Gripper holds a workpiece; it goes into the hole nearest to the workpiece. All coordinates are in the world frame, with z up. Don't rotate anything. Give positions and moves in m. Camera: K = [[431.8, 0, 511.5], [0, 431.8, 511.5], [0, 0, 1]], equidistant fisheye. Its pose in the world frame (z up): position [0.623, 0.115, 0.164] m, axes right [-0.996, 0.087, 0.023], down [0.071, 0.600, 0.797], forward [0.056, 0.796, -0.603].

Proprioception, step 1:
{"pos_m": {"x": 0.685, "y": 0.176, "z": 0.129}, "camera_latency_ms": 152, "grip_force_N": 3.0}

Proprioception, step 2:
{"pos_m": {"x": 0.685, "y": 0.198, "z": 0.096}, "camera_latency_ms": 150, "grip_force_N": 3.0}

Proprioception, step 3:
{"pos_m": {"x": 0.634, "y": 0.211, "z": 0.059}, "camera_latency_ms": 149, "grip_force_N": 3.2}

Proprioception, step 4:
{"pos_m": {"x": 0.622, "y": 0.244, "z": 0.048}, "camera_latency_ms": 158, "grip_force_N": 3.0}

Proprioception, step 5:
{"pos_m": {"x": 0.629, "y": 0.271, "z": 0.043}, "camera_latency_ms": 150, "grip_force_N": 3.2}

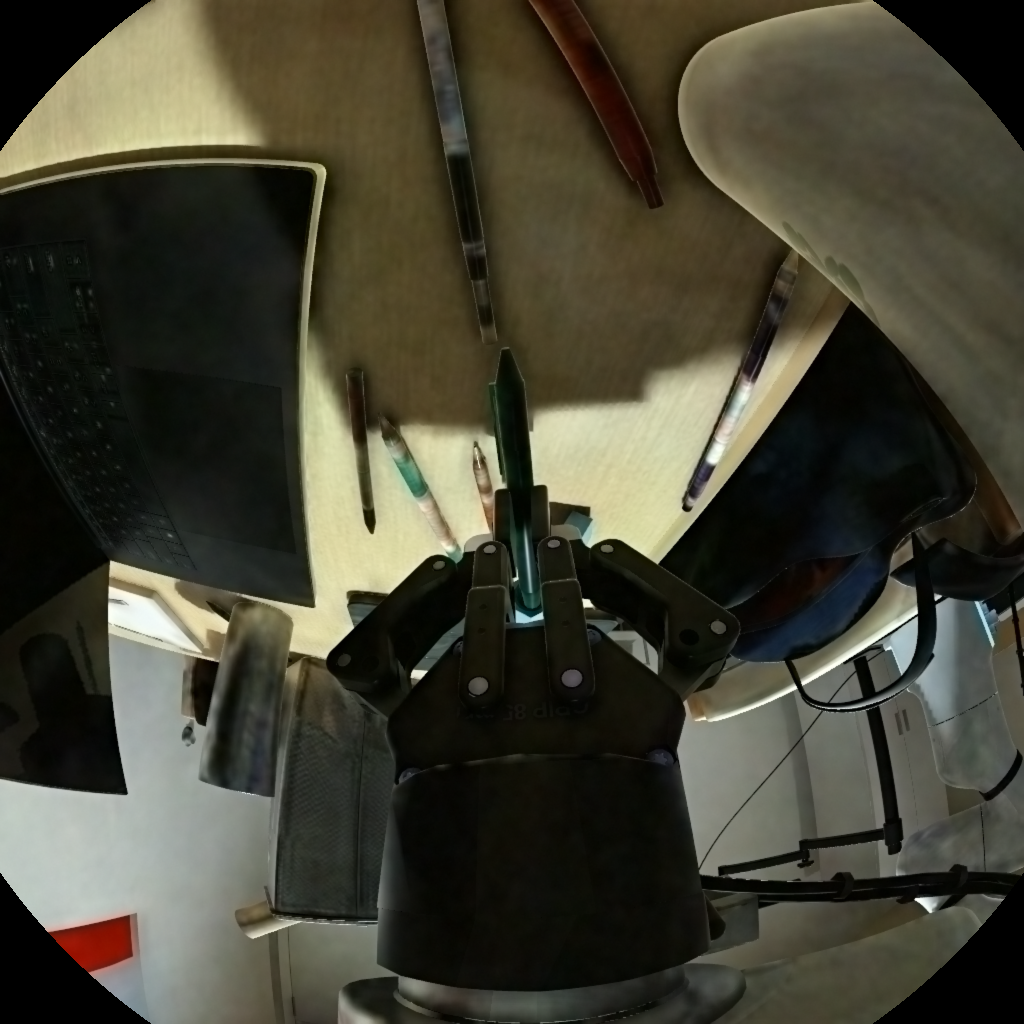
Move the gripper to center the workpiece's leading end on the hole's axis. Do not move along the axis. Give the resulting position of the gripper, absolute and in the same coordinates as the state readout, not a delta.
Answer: {"x": 0.629, "y": 0.271, "z": 0.037}

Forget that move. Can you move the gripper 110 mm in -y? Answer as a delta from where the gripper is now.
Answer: {"x": 0.000, "y": -0.110, "z": 0.000}

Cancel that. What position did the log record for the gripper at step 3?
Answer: {"x": 0.634, "y": 0.211, "z": 0.059}

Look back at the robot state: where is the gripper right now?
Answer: {"x": 0.629, "y": 0.271, "z": 0.043}
